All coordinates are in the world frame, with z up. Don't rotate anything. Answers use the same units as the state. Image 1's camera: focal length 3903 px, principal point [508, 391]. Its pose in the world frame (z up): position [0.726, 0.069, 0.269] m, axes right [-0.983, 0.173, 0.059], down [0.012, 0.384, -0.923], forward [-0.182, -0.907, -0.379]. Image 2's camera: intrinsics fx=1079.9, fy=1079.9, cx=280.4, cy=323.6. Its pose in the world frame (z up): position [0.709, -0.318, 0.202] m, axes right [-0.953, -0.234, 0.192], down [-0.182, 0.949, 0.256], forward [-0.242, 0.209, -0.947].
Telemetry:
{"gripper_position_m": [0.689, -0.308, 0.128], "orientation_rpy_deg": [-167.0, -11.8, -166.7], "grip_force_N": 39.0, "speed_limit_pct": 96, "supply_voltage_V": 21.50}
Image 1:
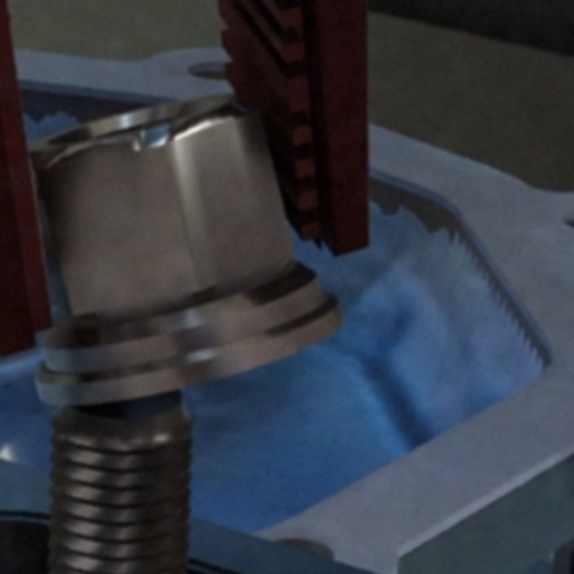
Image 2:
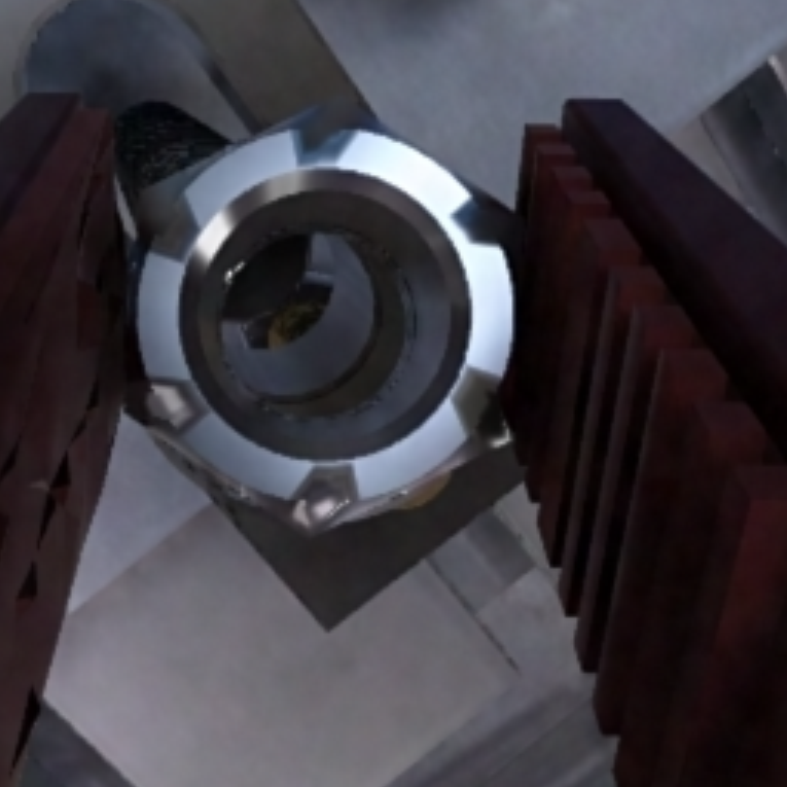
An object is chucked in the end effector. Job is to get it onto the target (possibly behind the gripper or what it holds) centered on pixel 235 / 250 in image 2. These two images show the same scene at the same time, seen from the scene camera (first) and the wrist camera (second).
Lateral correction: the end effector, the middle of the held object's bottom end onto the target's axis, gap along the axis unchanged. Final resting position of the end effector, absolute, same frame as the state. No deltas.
[0.696, -0.312, 0.128]
